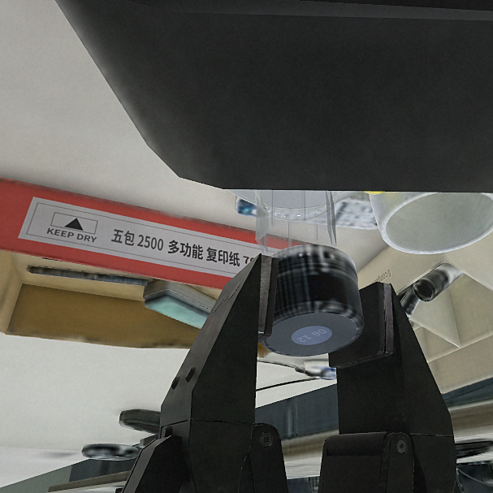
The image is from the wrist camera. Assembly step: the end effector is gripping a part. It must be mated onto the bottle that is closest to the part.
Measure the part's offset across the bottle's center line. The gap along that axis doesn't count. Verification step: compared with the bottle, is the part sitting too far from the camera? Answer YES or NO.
NO
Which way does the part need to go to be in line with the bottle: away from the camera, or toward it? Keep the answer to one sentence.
It needs to go away from the camera.
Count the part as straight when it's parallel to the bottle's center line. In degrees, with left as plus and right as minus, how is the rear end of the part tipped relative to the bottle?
-5°
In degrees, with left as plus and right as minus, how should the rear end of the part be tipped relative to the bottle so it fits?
+5°
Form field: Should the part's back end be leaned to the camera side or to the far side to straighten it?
The back end should be leaned 7° to the far side.
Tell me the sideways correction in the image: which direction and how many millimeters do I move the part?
Left, 1.9 mm
